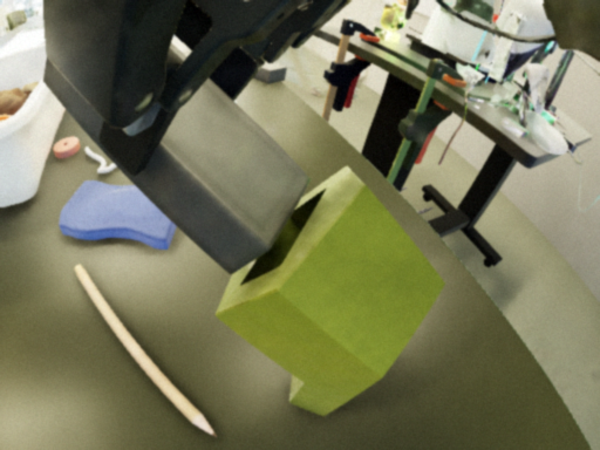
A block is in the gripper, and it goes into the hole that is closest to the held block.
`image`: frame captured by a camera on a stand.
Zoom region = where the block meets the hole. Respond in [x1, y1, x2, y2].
[90, 70, 400, 380]
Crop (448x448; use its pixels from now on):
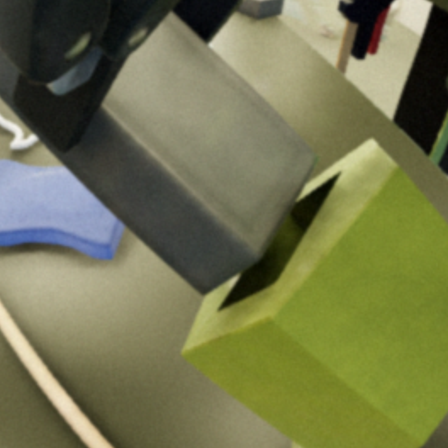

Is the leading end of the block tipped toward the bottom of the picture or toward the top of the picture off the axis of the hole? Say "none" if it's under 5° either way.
none

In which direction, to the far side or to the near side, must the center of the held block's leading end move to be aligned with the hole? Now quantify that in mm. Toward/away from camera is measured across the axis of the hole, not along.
Unclear from this view: somewhere between 1.0 mm to the far side and 11.0 mm to the far side. I'd look again from closer, or from another side.

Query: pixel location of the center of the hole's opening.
[281, 238]

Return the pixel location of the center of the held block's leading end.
[266, 225]

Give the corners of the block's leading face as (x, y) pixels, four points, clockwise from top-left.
[269, 201], [324, 159], [262, 262], [203, 299]

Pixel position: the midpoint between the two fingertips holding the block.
[108, 84]

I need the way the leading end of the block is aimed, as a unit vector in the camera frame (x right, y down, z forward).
[0.69, 0.68, 0.25]

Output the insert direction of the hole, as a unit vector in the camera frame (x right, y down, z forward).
[0.69, 0.69, 0.23]

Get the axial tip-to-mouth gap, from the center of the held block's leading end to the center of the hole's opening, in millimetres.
6.7

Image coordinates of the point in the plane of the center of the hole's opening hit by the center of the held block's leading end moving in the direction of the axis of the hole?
[282, 240]
